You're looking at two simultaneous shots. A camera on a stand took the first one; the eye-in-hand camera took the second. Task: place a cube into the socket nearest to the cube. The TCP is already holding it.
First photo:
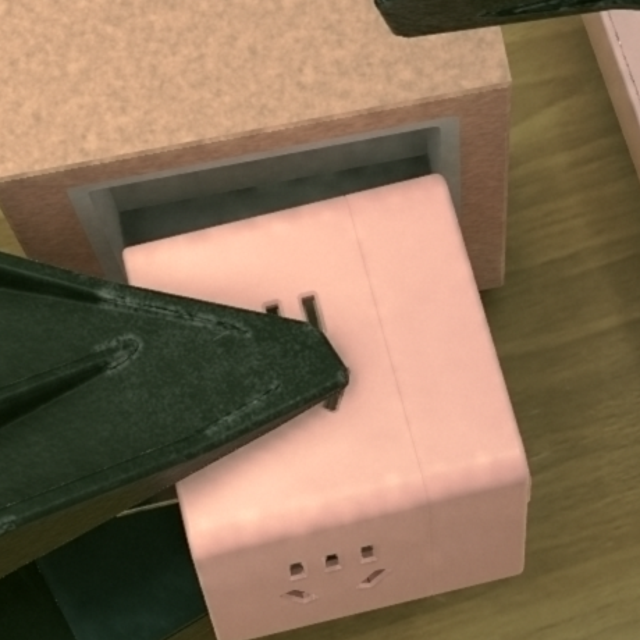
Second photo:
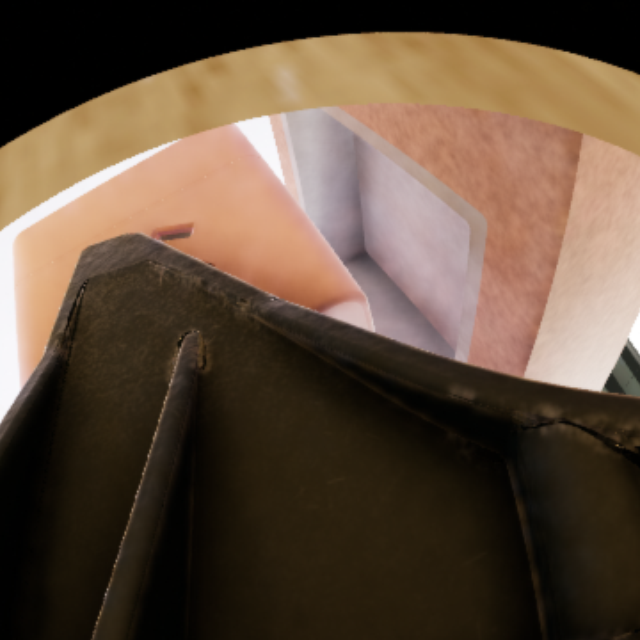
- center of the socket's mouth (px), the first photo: (276, 214)
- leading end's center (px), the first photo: (290, 270)
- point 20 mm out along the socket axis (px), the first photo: (294, 315)
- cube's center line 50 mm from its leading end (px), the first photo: (354, 518)
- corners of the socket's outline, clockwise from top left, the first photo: (87, 191), (440, 125), (444, 234), (131, 292)
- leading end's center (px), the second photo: (322, 278)
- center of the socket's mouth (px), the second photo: (368, 258)
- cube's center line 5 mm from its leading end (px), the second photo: (302, 288)
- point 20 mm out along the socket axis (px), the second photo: (288, 297)
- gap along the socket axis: 11.3 mm
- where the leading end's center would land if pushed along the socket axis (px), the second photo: (366, 256)
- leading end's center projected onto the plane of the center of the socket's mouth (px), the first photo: (280, 213)
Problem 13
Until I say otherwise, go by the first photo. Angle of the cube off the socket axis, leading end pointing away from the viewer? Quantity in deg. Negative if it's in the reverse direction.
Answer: +8
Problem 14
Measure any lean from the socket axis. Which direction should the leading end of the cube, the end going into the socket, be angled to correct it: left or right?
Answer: right
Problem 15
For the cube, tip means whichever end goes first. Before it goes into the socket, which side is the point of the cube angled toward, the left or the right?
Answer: It's angled toward the left.
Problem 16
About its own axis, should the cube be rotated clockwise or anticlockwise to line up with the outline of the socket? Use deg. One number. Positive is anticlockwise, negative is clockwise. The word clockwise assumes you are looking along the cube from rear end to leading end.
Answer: +2
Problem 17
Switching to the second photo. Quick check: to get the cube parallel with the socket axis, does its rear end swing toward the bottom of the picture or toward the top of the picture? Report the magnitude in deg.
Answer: up, 2°
